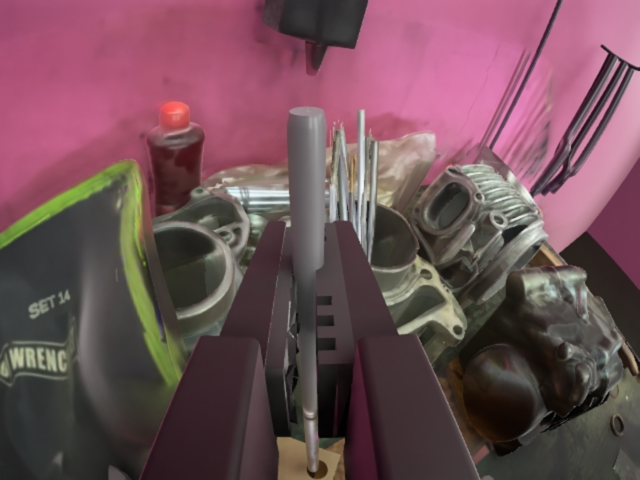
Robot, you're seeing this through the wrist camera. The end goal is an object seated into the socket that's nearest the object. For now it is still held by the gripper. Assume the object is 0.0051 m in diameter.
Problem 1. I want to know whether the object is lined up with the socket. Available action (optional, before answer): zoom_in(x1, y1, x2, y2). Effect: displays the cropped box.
zoom_in(240, 380, 340, 480)
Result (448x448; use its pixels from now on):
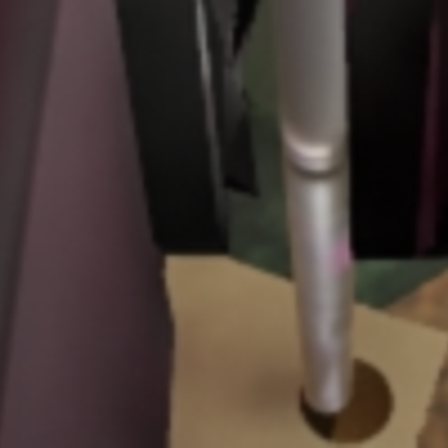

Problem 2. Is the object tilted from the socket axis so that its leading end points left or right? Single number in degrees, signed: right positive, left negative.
+12

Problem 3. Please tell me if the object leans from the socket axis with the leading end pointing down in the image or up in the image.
Down
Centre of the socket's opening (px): (346, 401)
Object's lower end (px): (327, 394)
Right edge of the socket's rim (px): (393, 401)
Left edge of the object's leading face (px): (304, 394)
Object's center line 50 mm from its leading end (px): (323, 271)

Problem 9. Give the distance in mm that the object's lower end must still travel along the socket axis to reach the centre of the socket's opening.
Hard to tell from nearly end-on: roughly 5 to 25 mm. A side view would settle it.
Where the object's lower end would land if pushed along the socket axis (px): (314, 400)
